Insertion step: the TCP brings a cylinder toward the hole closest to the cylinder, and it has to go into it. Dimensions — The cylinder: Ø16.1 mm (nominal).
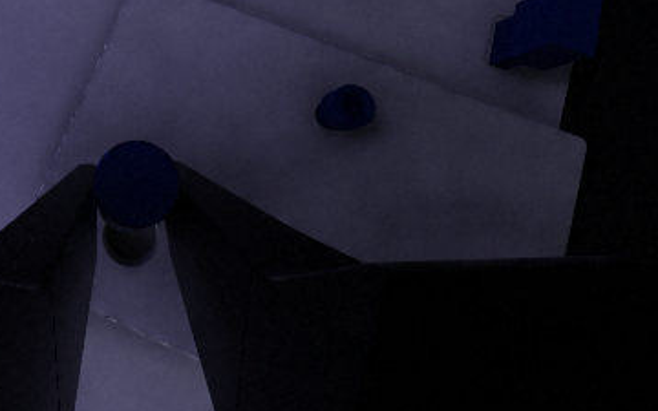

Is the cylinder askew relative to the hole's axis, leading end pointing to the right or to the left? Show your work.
Leading end at (126, 203)
30 mm back along its center line: (131, 193)
If it were straight, that would be at (125, 206)
The difference has a component of 6.3 px to the right
At about 4.45 px/mm, that's 6.3 / 4.45 = 1.4 mm
Its rear end leans asin(1.4 / 30) = 3° that way, so its leading end points to the left
So: left

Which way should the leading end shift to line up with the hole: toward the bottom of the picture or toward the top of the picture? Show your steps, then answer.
Leading end at (126, 203), hole at (131, 236)
Gap along the axis ≈ 6.4 mm
Pushed straight in, it lands at (126, 202)
Its miss has a component of 34.0 px toward the top of the picture
Scale that way ≈ 3.42 px/mm
Offset = 34.0 / 3.42 = 9.9 mm
So: down

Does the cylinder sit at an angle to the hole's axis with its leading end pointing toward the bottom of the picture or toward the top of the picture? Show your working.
Leading end at (126, 203)
30 mm back along its center line: (131, 193)
If it were straight, that would be at (125, 206)
The difference has a component of 13.4 px toward the top of the picture
At about 4.56 px/mm, that's 13.4 / 4.56 = 2.9 mm
Its rear end leans asin(2.9 / 30) = 6° that way, so its leading end points toward the bottom of the picture
So: down
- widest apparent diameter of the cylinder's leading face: 57 px
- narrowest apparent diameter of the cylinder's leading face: 55 px
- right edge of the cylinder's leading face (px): (153, 203)
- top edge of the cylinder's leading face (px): (126, 175)
